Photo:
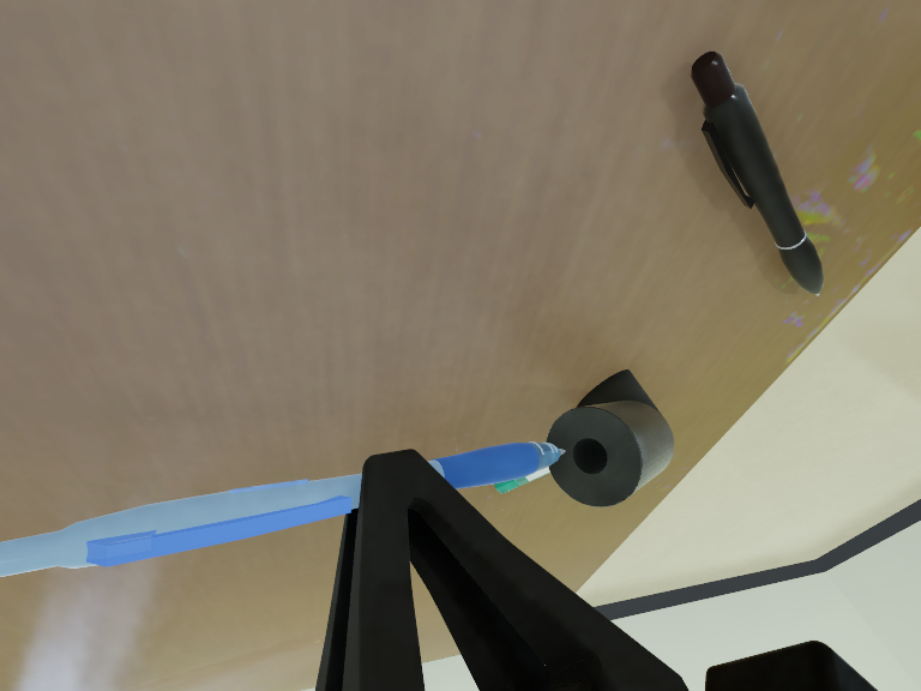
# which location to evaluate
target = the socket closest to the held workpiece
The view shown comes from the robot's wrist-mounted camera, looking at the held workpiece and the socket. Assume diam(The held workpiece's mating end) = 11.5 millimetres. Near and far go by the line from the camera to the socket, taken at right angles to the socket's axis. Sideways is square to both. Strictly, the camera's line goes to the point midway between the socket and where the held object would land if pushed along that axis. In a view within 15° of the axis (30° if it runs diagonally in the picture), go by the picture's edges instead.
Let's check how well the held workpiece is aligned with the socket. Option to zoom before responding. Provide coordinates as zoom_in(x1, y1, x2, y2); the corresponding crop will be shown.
zoom_in(470, 380, 620, 530)
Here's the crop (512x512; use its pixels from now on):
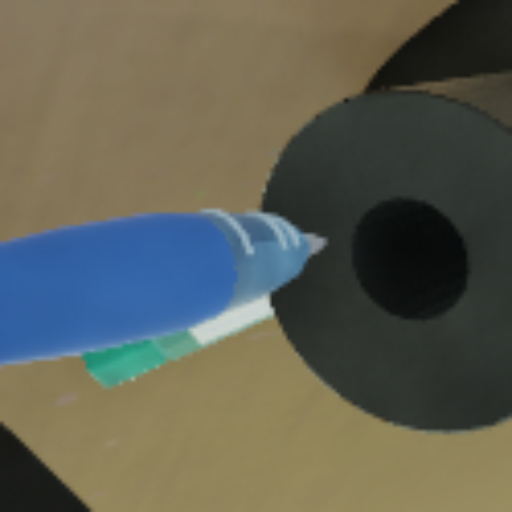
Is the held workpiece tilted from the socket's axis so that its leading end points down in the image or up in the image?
down
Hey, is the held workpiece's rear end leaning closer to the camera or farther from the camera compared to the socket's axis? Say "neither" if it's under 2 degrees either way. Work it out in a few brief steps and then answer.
If it were straight, the held workpiece would be seen about 26° from end-on
It's seen about 41° from end-on
Its rear end leans 41 - 26 = 15° farther from the camera, so its leading end points closer to the camera
=> farther
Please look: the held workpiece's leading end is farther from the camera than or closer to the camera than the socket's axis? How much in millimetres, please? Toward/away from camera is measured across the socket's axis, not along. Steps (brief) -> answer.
Leading end at (323, 241), socket at (408, 258)
Gap along the axis ≈ 9.3 mm
Pushed straight in, it lands at (358, 230)
Its miss has a component of 35.0 px farther from the camera
Scale that way ≈ 8.33 px/mm
Offset = 35.0 / 8.33 = 4.2 mm
=> 4.2 mm farther
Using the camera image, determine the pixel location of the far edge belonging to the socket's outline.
(356, 277)
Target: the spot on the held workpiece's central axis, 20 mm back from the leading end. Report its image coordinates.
(190, 267)
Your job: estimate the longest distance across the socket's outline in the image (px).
128
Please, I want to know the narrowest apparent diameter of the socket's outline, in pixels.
110
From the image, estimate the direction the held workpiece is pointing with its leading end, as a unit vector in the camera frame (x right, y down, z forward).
[0.81, 0.03, 0.59]
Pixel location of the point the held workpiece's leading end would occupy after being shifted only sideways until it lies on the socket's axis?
(375, 272)
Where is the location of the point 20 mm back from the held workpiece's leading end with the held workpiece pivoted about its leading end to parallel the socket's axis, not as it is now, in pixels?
(235, 270)
